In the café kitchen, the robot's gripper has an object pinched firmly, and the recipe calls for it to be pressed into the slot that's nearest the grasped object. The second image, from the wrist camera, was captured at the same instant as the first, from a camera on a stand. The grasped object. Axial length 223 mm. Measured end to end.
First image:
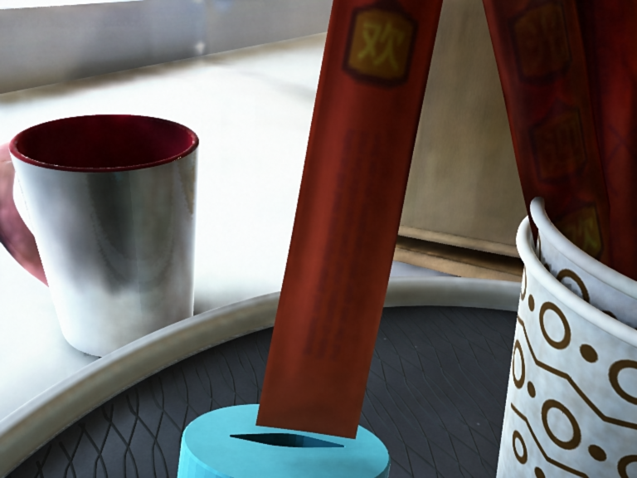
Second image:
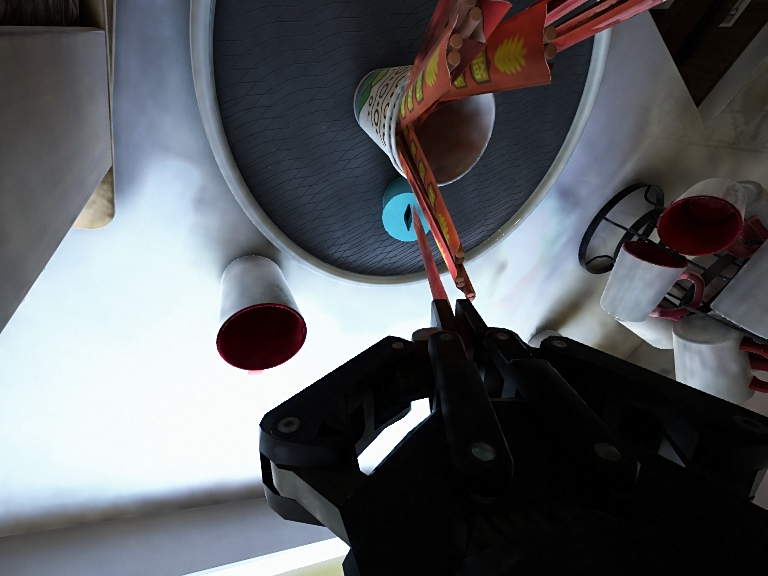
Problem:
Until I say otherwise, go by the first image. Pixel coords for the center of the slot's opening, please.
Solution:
x=287, y=440

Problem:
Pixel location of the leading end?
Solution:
x=305, y=432

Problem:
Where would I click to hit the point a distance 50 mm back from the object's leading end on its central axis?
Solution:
x=343, y=238

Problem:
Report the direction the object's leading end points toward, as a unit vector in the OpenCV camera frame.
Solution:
[-0.18, 0.98, 0.08]

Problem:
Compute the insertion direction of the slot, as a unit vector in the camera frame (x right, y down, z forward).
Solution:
[-0.13, 0.99, 0.04]

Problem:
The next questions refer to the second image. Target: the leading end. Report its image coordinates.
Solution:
x=413, y=215

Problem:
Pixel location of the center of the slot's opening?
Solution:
x=408, y=217

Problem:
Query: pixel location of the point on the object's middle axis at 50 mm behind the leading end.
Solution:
x=418, y=231

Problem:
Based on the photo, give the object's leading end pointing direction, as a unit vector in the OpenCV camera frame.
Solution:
[-0.01, -0.48, 0.88]

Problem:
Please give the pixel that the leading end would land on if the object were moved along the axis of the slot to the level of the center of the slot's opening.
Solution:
x=413, y=214

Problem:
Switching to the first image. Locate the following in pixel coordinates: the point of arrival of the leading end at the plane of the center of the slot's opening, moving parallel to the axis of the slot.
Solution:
x=303, y=449

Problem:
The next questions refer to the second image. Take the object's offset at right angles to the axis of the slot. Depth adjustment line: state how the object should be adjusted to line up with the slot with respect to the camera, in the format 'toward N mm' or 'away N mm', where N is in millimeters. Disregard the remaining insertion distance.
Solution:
away 3.1 mm

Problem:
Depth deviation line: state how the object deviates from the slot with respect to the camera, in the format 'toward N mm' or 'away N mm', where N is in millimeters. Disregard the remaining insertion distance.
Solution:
toward 3.1 mm

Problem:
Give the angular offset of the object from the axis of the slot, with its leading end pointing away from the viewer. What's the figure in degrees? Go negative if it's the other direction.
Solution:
3

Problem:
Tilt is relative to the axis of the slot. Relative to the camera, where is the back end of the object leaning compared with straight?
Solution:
Toward the camera

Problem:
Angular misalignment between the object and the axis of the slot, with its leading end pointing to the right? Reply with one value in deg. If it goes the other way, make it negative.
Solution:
-3

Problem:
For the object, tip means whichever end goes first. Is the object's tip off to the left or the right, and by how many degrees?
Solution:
The left, 3°
